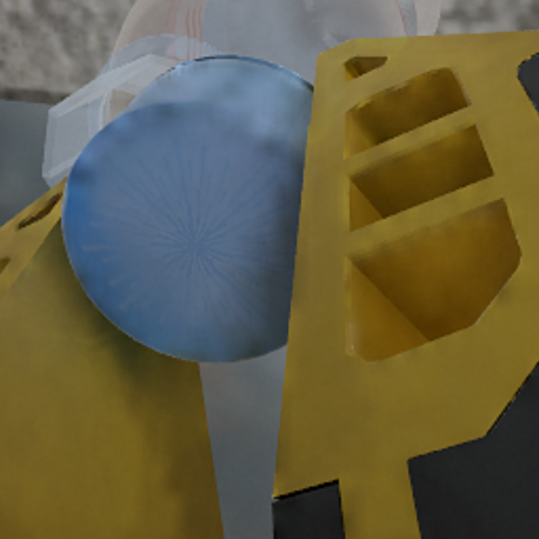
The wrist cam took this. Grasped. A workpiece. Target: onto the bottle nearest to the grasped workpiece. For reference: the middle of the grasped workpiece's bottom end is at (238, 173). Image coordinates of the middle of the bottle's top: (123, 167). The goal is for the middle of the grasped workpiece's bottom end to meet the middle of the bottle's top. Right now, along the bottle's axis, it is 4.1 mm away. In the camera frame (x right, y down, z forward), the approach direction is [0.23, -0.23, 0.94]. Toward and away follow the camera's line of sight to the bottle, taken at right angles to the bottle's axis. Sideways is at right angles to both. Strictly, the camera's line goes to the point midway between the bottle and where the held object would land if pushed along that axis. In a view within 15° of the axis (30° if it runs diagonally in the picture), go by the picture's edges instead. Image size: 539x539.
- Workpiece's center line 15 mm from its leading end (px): (204, 228)
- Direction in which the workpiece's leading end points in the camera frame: [0.16, -0.29, 0.94]
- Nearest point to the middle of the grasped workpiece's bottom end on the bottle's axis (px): (109, 177)
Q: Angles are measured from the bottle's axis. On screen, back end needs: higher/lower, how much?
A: Higher, 5.4°
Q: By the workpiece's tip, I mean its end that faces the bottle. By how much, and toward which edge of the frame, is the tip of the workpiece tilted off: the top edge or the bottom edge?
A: 5.4° toward the top edge
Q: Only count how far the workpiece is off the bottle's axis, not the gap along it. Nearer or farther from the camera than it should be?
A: nearer
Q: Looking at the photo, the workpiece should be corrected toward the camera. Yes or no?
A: No
